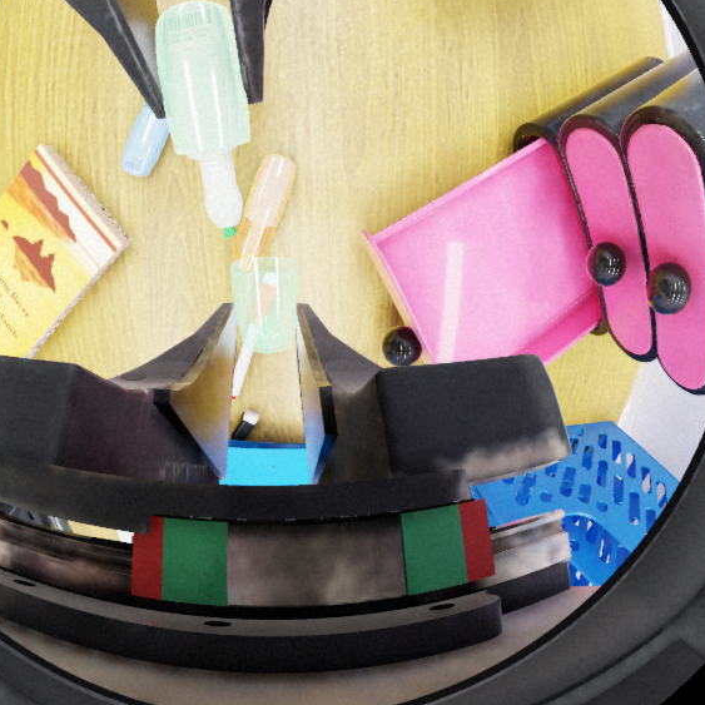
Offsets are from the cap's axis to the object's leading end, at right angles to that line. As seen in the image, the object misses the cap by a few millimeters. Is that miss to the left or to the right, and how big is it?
To the left, 11.6 mm
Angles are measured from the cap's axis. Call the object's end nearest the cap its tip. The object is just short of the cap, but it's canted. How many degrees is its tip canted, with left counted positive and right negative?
-7°
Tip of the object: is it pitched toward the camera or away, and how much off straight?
Away, 3°
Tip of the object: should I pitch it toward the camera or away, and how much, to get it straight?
Toward, 3°
